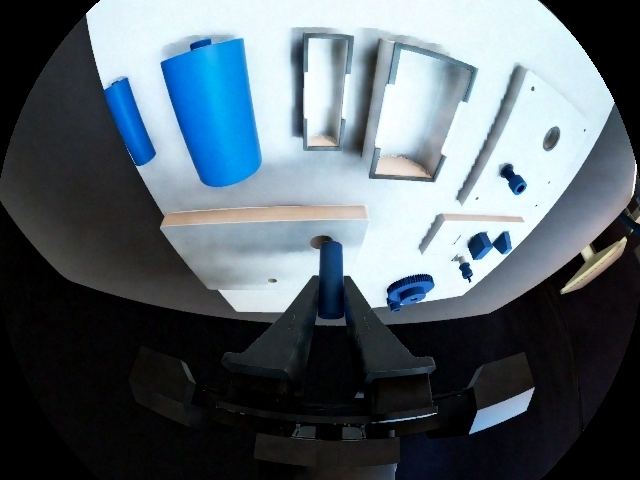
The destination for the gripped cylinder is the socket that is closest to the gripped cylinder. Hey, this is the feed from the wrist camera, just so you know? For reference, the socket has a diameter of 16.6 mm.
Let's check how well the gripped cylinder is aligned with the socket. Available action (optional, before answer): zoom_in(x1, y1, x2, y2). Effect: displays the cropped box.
zoom_in(280, 200, 410, 330)
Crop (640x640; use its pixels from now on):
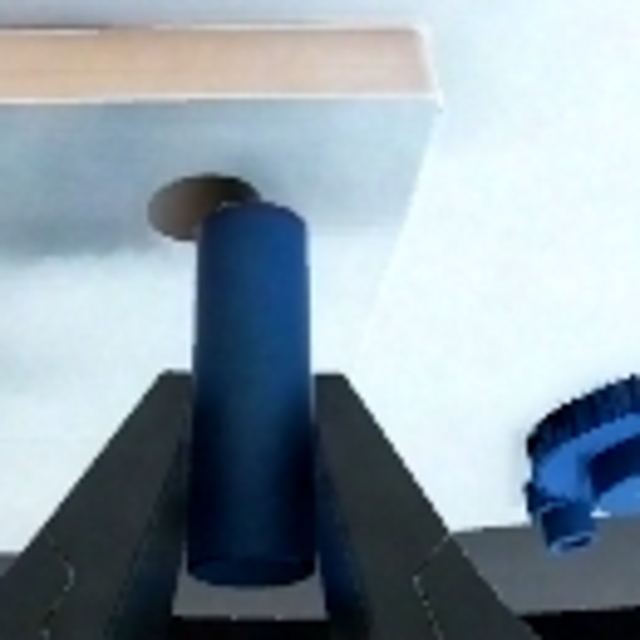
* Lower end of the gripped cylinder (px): (252, 230)
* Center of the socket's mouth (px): (204, 211)
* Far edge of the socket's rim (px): (208, 243)
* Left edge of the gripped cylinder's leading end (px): (196, 231)
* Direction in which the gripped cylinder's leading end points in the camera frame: [0.03, -0.83, 0.56]
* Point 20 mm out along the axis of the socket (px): (214, 331)
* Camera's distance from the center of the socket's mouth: 15.9 cm
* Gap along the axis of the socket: 5 mm
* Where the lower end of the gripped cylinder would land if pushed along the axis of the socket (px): (248, 199)

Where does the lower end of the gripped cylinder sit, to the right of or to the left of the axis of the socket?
Right

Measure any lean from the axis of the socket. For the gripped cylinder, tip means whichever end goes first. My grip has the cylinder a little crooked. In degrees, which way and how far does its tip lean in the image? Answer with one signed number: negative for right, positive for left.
-5°

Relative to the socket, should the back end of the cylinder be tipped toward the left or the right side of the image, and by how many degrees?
Toward the right side, 5 degrees
